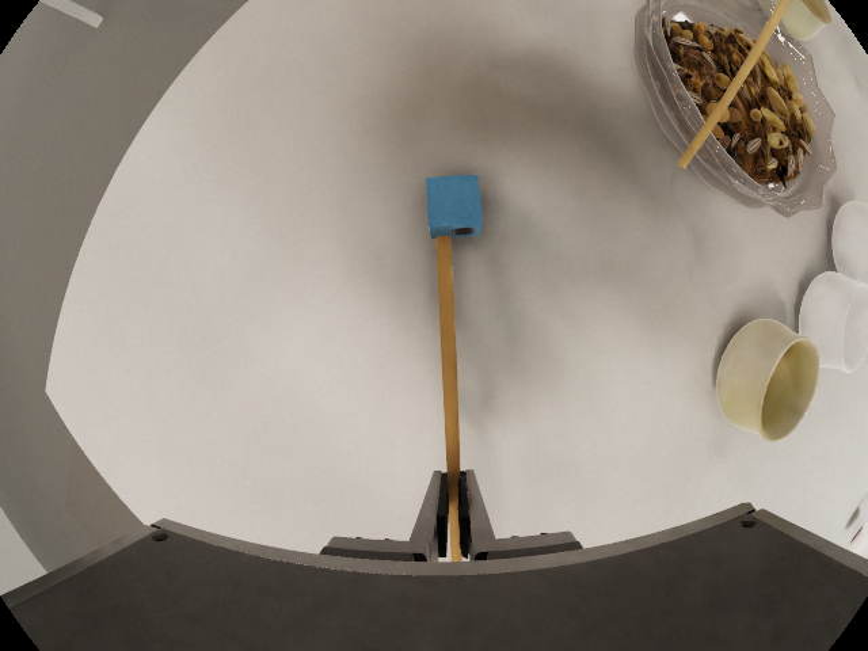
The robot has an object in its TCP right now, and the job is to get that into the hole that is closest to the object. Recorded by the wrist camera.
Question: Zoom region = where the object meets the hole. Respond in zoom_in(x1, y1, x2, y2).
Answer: zoom_in(360, 190, 500, 330)
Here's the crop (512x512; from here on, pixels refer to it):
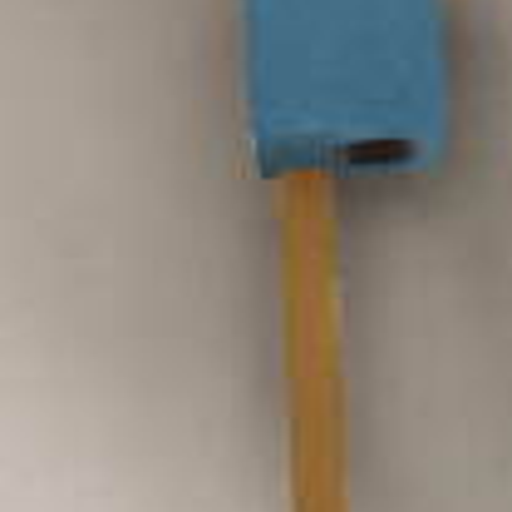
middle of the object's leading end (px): (303, 172)
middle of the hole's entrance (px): (376, 152)
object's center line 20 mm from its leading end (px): (312, 327)
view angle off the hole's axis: 72°
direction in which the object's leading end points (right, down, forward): [-0.05, -1.00, 0.00]
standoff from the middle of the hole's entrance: 0.10 cm

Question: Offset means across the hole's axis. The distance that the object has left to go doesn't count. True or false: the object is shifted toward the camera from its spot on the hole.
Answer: False

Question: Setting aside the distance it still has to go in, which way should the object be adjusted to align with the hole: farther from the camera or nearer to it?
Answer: Nearer

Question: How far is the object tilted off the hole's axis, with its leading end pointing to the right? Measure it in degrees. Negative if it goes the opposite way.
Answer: 0
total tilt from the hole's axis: 3°
